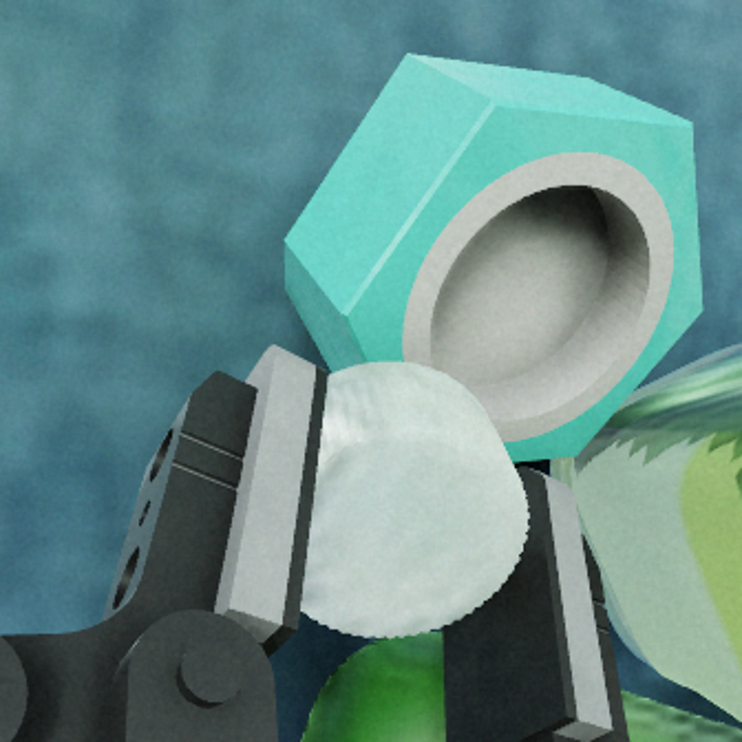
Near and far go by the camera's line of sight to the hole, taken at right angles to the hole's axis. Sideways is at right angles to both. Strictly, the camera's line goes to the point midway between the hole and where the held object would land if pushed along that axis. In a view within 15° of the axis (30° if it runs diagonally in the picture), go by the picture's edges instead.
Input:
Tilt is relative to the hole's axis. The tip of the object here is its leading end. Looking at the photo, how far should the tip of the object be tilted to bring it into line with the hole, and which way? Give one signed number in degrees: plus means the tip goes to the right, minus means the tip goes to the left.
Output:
-8°
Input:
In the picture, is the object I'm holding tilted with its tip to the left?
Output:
No
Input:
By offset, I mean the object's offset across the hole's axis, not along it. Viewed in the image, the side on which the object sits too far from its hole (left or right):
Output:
Left
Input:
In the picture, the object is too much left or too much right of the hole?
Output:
Too much left
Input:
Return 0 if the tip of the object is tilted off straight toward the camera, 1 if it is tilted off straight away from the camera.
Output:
1
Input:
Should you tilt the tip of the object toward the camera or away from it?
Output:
toward
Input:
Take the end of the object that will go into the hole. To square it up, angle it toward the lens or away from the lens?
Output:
Toward the lens
